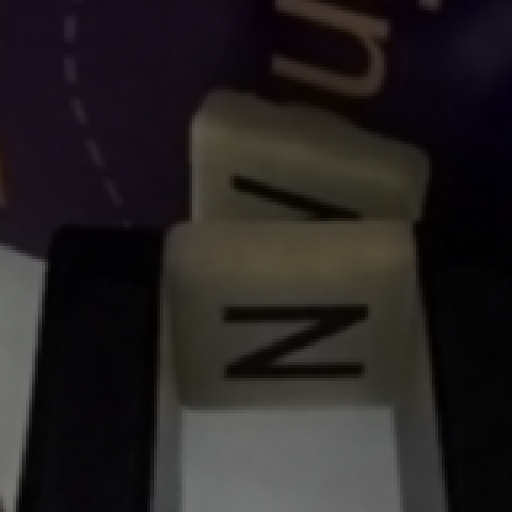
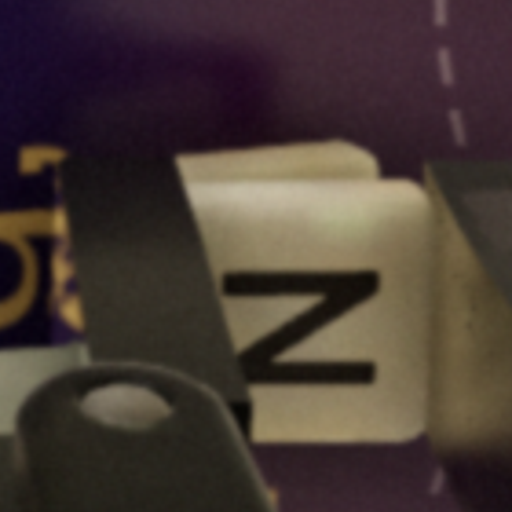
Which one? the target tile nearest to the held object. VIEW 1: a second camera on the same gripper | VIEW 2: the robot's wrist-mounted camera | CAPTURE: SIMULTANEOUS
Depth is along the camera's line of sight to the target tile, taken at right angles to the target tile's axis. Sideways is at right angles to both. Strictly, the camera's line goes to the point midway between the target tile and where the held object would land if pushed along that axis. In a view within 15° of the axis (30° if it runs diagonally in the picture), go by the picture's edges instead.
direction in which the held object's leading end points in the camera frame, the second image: [0.03, -0.26, 0.97]
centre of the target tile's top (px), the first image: (293, 229)
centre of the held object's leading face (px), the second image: (289, 299)

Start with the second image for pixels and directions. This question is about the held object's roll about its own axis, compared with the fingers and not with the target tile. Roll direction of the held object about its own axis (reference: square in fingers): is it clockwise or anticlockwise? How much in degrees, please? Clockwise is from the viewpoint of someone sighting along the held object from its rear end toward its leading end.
anticlockwise, 1.0°

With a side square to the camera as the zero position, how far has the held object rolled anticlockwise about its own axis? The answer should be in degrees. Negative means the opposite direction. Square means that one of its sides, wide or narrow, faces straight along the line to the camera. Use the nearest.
-19.2
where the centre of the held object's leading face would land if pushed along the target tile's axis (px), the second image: (246, 272)
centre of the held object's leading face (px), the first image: (292, 302)

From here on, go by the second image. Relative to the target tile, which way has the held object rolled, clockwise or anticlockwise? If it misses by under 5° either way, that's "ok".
ok

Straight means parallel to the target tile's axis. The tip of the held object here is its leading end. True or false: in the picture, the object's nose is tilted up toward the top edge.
True

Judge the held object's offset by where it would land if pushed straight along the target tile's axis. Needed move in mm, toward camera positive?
-3 mm

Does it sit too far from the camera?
No.

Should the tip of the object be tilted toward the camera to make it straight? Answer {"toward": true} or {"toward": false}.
{"toward": true}

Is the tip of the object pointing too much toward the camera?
No
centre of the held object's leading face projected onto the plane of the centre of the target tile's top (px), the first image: (318, 246)
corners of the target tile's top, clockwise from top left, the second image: (163, 174), (386, 151), (373, 389), (154, 420)
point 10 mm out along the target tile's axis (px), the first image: (248, 320)
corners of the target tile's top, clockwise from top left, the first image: (185, 116), (419, 188), (392, 330), (187, 262)
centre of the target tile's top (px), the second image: (271, 284)

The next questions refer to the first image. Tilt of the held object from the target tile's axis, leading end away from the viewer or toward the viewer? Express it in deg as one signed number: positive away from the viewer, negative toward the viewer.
+11.1

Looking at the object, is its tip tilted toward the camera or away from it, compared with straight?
away
